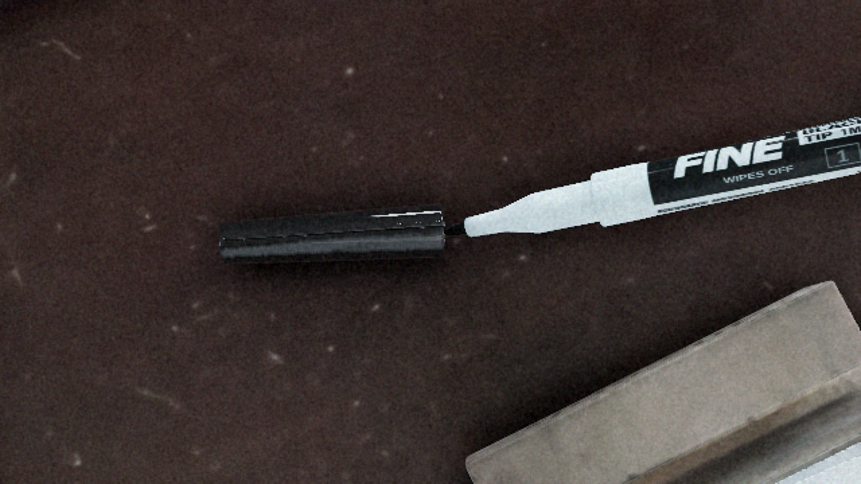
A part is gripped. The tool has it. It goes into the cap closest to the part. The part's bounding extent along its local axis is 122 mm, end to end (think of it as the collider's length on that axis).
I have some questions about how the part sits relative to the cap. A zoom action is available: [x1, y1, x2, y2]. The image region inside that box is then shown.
[430, 140, 590, 300]
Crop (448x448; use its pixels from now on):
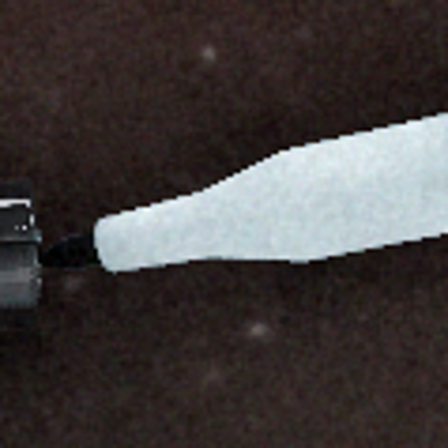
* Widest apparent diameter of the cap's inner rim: 121 px
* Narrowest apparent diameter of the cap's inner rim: 2 px
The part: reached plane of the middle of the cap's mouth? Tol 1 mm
Yes
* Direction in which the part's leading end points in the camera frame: [-0.92, 0.19, 0.33]
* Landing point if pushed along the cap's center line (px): [37, 260]
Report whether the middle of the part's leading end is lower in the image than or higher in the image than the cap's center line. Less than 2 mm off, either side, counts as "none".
none
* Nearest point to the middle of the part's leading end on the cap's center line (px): [37, 253]
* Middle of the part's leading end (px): [38, 260]
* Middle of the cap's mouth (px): [36, 253]
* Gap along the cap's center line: 0.1 mm
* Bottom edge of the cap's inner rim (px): [40, 313]
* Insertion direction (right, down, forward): [-1.00, 0.06, 0.02]
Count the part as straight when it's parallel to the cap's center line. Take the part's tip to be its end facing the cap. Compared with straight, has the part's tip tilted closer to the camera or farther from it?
Farther from the camera.
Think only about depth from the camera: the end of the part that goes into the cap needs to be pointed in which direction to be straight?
Toward the camera
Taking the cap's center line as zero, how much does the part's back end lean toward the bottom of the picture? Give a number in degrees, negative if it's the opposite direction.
-8
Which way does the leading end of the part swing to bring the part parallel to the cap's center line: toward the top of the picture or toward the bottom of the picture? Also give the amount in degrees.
Up, 8 deg
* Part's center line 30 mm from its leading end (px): [424, 178]
